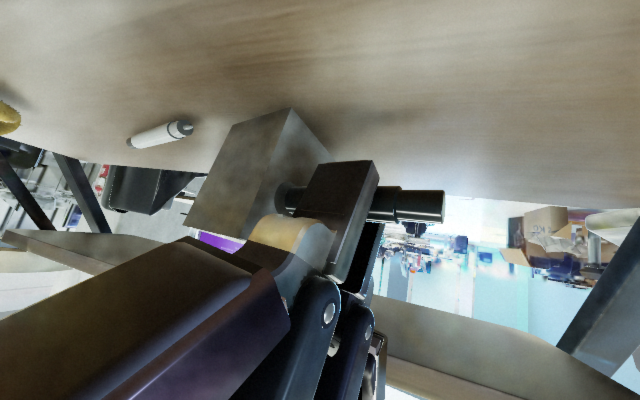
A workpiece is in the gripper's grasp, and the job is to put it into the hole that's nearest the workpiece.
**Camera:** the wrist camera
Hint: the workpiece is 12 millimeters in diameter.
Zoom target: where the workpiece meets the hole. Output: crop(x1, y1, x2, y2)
crop(230, 150, 330, 250)
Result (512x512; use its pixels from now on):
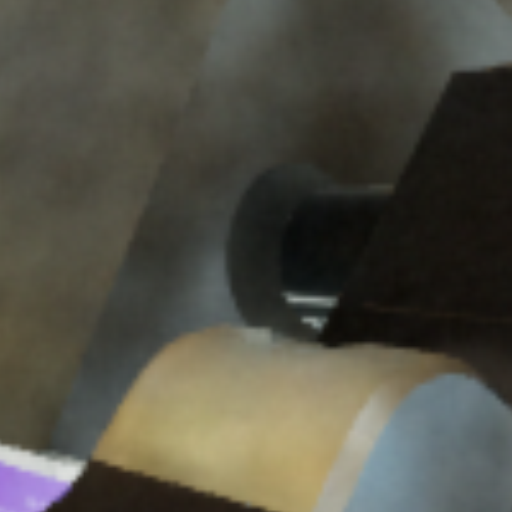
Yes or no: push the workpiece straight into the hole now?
Yes. It's lined up and straight, so slide it straight in.
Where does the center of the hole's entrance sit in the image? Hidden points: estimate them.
(297, 254)
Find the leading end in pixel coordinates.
(327, 258)
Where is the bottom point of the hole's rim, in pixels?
(292, 348)
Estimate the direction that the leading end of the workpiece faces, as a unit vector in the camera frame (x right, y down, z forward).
[-0.81, -0.03, 0.59]
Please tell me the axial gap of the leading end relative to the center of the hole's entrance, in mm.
5
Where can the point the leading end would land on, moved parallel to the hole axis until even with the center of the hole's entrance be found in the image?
(284, 256)
